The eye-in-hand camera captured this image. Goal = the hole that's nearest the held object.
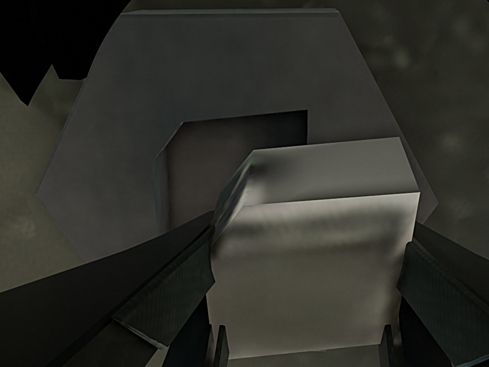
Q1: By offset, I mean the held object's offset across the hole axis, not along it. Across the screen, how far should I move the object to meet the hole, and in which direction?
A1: 16.8 mm to the left

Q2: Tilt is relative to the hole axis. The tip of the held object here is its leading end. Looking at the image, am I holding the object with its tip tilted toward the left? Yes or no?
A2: Yes

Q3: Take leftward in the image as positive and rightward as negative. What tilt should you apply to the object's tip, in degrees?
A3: -2°

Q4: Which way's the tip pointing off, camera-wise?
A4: Toward the camera.

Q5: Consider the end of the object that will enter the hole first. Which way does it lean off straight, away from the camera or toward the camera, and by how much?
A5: Toward the camera, 8°

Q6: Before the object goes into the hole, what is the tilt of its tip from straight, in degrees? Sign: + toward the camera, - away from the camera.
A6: +8°

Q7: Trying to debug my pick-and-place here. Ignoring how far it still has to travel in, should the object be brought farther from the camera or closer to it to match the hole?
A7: Farther
